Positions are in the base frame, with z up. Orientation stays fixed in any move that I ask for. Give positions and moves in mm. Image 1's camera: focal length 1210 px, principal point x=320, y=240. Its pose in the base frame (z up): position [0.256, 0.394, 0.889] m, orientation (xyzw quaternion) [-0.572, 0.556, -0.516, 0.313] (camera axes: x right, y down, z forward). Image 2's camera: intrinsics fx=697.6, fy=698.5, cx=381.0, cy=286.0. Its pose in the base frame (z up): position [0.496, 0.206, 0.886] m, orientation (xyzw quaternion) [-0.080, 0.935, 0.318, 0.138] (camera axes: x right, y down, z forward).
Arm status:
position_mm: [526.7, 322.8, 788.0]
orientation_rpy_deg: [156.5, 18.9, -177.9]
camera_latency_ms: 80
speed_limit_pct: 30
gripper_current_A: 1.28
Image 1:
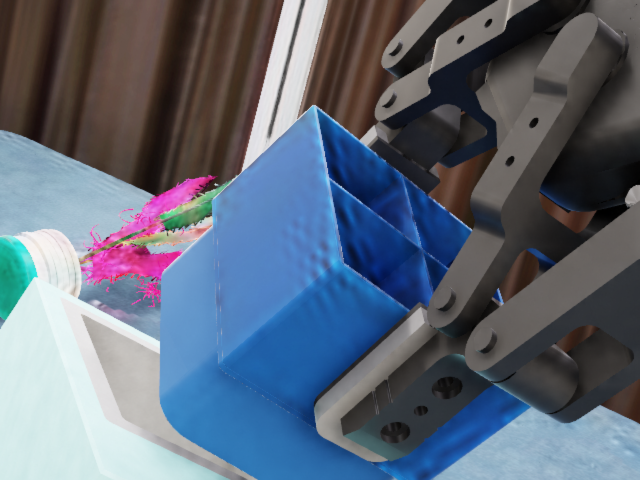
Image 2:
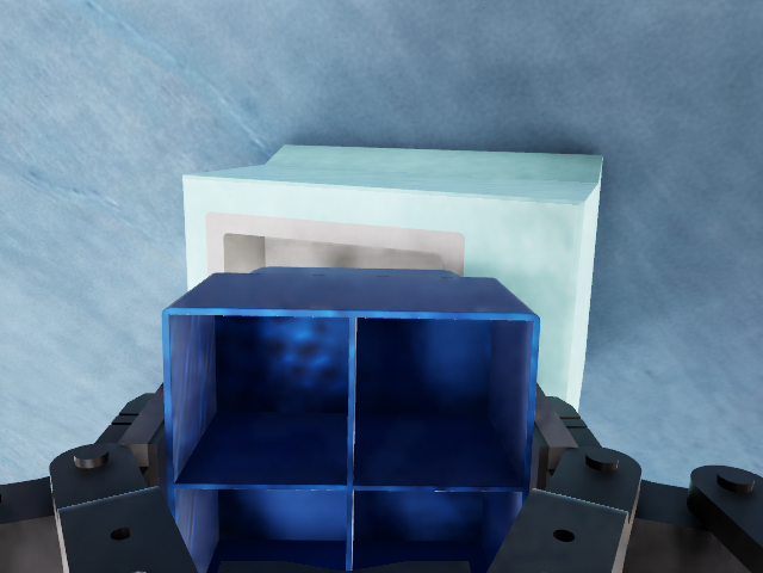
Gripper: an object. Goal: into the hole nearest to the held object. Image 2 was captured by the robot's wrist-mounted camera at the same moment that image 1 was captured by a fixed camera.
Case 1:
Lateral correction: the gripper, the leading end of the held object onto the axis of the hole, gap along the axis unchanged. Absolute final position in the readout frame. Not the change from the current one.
[541.5, 325.5, 787.6]
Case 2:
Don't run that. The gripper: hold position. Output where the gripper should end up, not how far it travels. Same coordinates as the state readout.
[526.7, 322.8, 788.0]
